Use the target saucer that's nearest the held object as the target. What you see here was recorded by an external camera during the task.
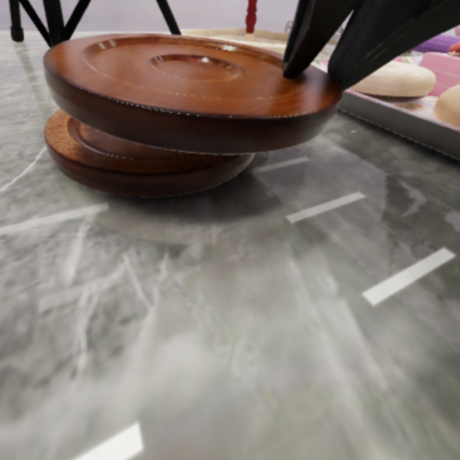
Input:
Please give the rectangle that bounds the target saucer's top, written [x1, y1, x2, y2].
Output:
[43, 86, 260, 175]

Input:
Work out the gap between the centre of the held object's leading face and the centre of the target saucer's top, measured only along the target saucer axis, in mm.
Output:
24.5 mm

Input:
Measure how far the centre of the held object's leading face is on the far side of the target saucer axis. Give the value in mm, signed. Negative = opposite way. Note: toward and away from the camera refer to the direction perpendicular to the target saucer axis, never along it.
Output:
-20.9

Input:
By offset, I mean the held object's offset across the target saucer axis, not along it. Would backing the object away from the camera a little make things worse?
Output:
No

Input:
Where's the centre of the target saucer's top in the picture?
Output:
(157, 114)

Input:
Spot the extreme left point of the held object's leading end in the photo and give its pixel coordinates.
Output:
(60, 71)

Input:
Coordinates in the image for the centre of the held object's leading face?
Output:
(192, 83)

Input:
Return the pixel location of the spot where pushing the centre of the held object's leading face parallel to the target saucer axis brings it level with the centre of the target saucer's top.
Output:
(190, 132)

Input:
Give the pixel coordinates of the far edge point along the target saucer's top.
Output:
(161, 85)

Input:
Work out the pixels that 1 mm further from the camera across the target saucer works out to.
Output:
0.7

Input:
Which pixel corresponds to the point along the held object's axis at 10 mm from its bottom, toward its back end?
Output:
(195, 60)
